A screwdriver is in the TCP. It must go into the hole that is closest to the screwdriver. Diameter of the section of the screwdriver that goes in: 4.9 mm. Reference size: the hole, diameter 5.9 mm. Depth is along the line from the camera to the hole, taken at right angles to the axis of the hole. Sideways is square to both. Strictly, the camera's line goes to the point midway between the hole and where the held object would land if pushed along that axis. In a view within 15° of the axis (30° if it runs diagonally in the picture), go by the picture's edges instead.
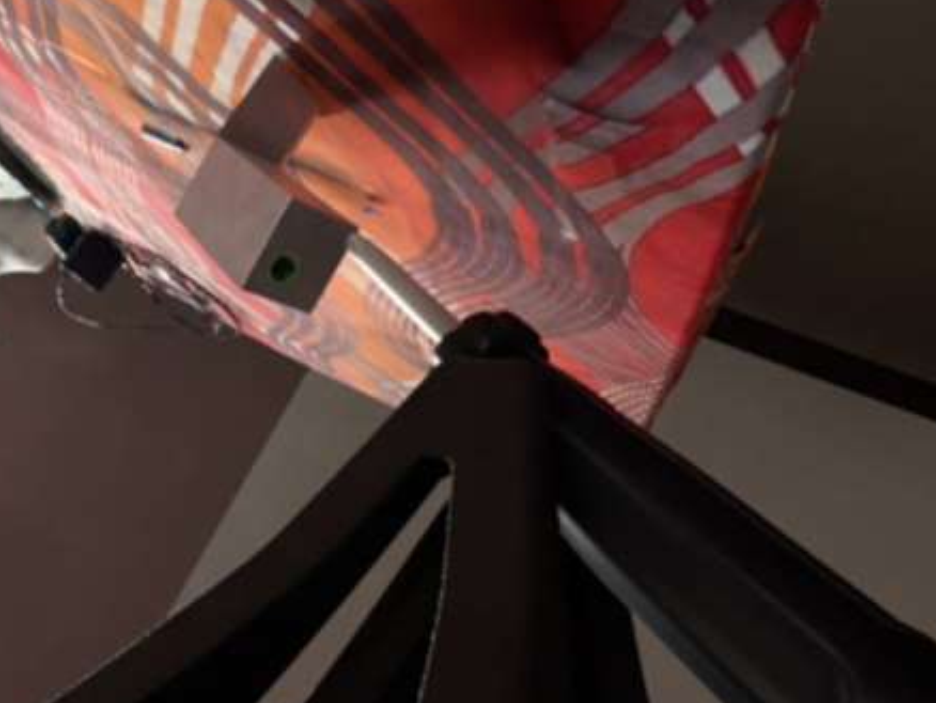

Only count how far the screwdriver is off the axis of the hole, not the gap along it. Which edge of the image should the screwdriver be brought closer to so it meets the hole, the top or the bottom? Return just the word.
bottom

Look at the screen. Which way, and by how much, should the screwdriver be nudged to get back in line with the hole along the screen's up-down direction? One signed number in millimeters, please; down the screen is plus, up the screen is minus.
+13.2 mm

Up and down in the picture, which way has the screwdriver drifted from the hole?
Up

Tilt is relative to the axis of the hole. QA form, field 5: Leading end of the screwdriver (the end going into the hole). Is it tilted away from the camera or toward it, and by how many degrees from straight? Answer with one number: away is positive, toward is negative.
7°
